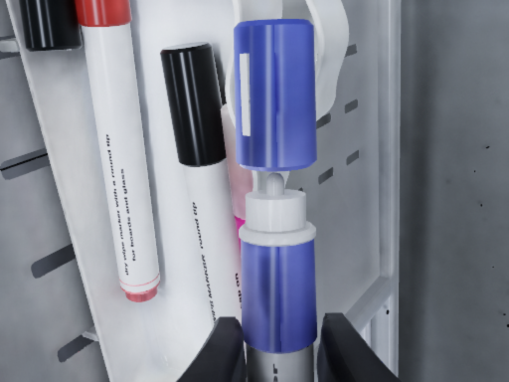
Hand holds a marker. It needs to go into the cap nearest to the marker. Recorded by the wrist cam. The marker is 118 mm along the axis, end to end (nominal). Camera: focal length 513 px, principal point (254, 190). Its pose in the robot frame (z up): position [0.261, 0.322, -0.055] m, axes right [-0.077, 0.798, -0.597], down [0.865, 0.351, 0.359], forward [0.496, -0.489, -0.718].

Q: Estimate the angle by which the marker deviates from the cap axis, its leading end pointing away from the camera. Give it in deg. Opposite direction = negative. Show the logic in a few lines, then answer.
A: Leading end at (274, 172)
30 mm back along its center line: (277, 301)
If it were straight, that would be at (277, 297)
The difference has a component of 4.3 px closer to the camera
At about 1.95 px/mm, that's 4.3 / 1.95 = 2.2 mm
Its back end leans asin(2.2 / 30) = 4° that way, so its leading end points farther from the camera
=> 4
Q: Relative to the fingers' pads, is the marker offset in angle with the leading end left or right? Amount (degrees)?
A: Left, 1°
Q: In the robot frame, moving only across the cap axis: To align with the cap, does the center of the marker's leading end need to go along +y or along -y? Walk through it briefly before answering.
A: Move right ≈ 0.4 mm, along [-0.12, 0.81, -0.57]
Move farther from the camera ≈ -0.8 mm, along [0.27, -0.53, -0.80]
y: 0.4 × 0.81 + -0.8 × -0.53 = 0.7 mm
=> +y
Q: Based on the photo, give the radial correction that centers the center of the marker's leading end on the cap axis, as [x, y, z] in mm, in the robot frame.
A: [-0.3, 0.8, 0.4]
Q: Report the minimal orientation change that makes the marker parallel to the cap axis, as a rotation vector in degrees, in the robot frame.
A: [-1, 4, -2]
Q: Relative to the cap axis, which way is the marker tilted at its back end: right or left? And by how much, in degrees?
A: 0°
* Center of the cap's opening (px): (276, 164)
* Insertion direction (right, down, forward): [-0.03, -0.97, -0.24]
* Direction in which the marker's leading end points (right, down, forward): [-0.03, -0.98, -0.17]
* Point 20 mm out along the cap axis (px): (278, 250)
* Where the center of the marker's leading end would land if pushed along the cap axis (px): (274, 163)
